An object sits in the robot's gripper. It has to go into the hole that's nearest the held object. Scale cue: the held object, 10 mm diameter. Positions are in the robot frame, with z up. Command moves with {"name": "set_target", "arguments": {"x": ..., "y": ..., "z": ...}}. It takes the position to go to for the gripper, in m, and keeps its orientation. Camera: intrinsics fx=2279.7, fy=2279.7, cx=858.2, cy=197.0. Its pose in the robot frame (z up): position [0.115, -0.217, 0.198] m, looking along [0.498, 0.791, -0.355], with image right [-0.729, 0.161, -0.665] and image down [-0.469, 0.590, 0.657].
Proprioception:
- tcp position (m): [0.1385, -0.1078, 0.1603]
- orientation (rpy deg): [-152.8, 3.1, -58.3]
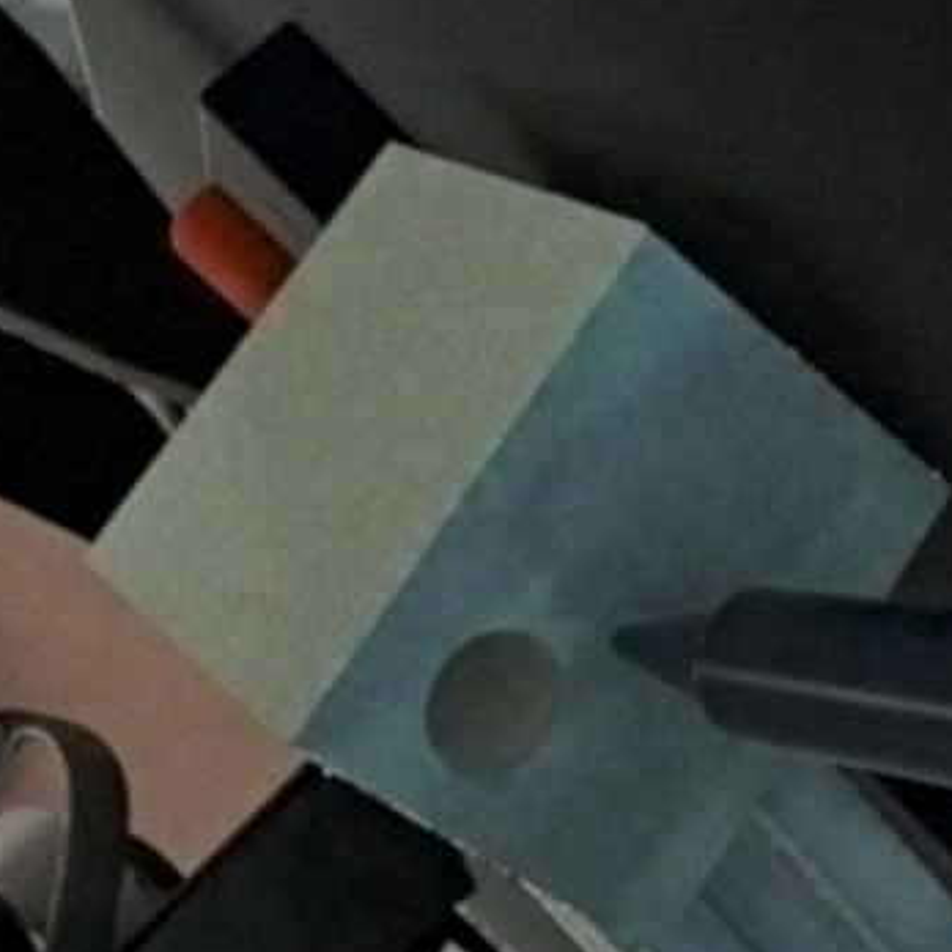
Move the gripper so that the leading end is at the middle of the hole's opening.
{"name": "set_target", "arguments": {"x": 0.1457, "y": -0.1013, "z": 0.1681}}
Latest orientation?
[-152.8, 3.1, -58.3]
